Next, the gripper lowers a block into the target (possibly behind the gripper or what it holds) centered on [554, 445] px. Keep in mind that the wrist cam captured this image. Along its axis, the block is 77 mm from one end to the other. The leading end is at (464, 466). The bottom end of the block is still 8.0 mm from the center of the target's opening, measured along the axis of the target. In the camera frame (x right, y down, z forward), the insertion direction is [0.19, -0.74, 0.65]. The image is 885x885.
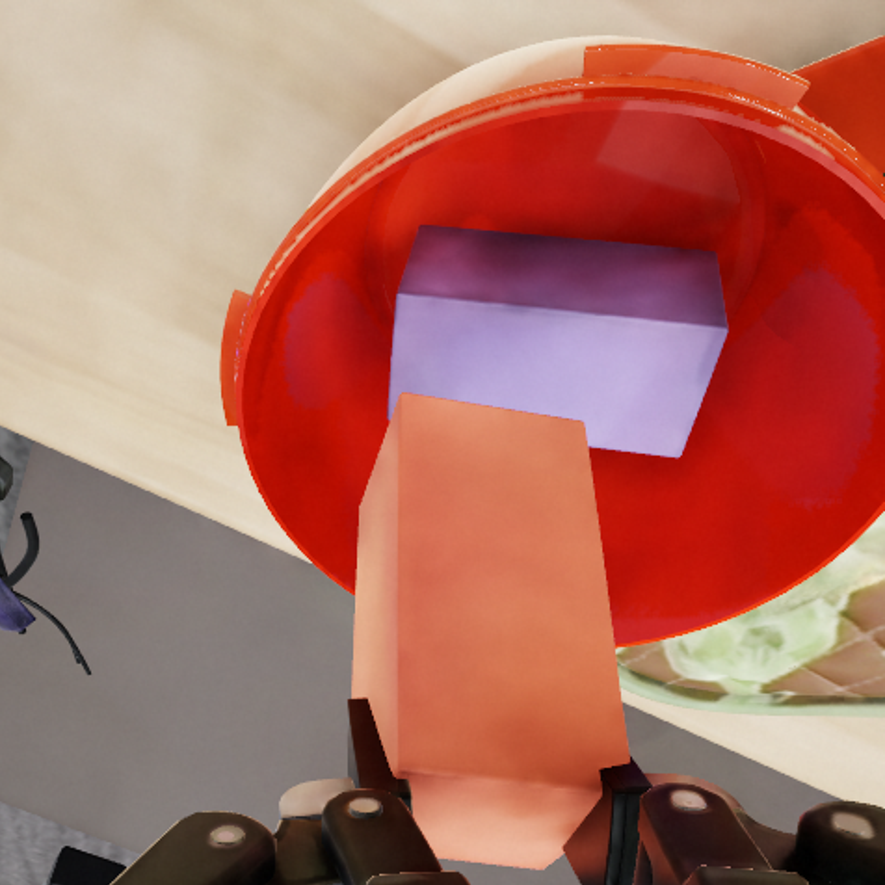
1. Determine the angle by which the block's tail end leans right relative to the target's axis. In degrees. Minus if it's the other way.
6

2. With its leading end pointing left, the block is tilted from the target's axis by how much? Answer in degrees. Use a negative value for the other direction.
6

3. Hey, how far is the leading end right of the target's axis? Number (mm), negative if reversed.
-18.1

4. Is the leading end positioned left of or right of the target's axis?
left

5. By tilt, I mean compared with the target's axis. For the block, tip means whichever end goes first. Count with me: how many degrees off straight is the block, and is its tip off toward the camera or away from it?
8 degrees, toward the camera.

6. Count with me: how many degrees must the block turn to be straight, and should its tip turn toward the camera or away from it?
8 degrees, away from the camera.

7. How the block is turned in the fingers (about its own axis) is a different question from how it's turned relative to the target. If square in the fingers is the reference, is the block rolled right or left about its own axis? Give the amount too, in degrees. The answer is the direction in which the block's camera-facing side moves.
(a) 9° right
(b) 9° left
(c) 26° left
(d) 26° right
a

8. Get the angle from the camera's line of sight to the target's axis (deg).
39°

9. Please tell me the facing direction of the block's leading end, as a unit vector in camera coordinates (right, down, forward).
[0.07, -0.83, 0.55]

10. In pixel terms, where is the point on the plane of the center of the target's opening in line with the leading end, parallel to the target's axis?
(466, 442)
